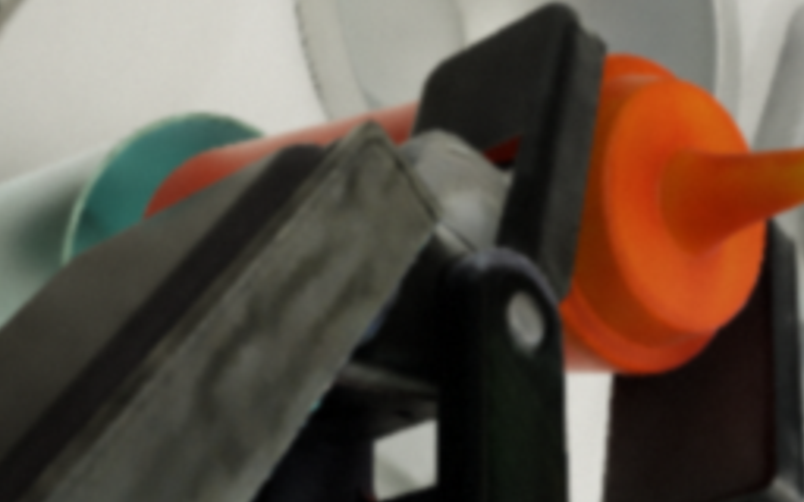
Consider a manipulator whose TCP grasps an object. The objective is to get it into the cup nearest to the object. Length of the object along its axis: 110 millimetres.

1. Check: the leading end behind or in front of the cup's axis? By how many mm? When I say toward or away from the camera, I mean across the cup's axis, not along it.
behind, 2.0 mm
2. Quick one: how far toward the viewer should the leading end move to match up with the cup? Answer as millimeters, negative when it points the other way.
2.0
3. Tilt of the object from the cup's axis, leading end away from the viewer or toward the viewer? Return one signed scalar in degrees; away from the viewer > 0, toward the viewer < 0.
-1
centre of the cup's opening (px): [206, 264]
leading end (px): [231, 259]
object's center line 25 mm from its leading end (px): [327, 247]
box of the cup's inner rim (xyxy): [70, 119, 323, 418]
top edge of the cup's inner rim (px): [198, 119]
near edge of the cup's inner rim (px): [69, 278]
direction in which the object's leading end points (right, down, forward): [-0.67, 0.25, 0.70]
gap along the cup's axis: 4.1 mm
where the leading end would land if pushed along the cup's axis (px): [217, 260]
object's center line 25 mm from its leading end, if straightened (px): [325, 249]
